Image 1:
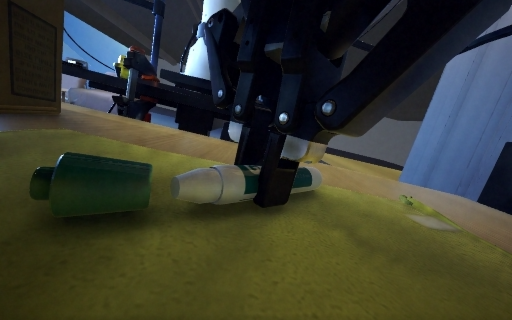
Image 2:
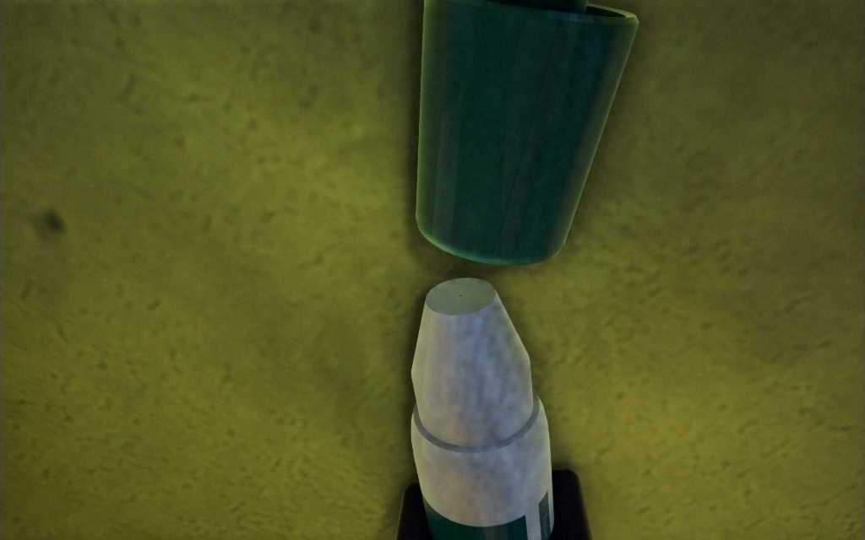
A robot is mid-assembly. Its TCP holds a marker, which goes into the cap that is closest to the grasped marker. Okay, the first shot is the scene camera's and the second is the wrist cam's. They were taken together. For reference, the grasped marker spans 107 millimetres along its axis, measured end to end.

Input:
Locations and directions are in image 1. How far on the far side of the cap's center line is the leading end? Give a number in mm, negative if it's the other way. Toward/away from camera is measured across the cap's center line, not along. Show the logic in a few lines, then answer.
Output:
Image 1: leading end at (174, 187), cap at (149, 186)
Image 2: leading end at (460, 295), cap at (489, 230)
Let g be the gap along the axis, d the offset away from image 1's camera, and s the offset downward in image 1
s ≈ 0.2 mm
In image 1 it looks 8.3 mm out along the axis: 1.0 g - 0.07 d = 8.3
In image 2 it looks -1.9 mm across the axis (right is positive): 0.88 d - 0.48 s = -1.9
Solving: g = 8.2 mm, d = -2.0 mm
=> -2.0

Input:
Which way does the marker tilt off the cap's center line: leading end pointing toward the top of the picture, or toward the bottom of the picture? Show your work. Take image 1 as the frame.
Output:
Leading end at (174, 187)
50 mm back along its center line: (263, 181)
If it were straight, that would be at (279, 190)
The difference has a component of 8.3 px toward the top of the picture
At about 1.89 px/mm, that's 8.3 / 1.89 = 4.4 mm
Its back end leans asin(4.4 / 50) = 5° that way, so its leading end points toward the bottom of the picture
=> Down

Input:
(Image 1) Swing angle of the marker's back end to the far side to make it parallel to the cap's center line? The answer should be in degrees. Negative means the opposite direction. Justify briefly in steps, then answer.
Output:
Leading end at (174, 187)
50 mm back along its center line: (263, 181)
If it were straight, that would be at (279, 190)
The difference has a component of 13.5 px to the far side
At about 1.13 px/mm, that's 13.5 / 1.13 = 11.9 mm
Its back end leans asin(11.9 / 50) = 14° that way, so its leading end points to the near side
=> -14
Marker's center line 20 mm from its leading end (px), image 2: (478, 426)
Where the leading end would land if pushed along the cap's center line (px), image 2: (471, 230)
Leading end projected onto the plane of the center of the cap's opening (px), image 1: (149, 186)
